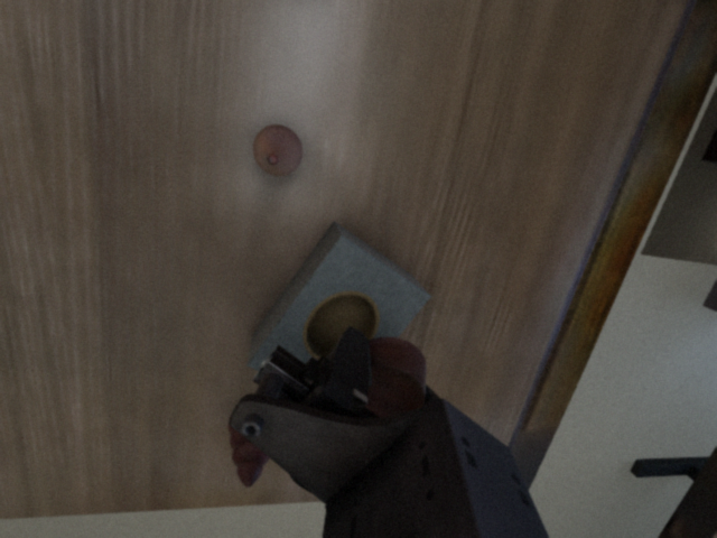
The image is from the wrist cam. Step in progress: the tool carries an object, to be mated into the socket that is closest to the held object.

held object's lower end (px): (385, 368)
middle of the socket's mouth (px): (341, 328)
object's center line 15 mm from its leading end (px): (380, 394)
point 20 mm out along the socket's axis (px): (347, 348)
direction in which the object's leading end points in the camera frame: [0.21, -0.49, 0.85]
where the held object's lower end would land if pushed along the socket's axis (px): (368, 327)
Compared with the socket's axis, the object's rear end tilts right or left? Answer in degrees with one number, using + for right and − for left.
-24.1
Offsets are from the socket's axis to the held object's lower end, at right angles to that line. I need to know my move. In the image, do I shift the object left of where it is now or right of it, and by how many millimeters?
Left of it, 13.8 mm
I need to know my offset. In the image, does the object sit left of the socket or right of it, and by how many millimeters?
Right of it, 13.8 mm
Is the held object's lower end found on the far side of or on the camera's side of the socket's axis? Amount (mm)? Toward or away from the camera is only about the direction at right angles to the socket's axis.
far side, 5.4 mm
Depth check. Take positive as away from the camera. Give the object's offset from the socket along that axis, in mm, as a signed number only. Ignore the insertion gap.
+5.4
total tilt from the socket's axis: 24.2°
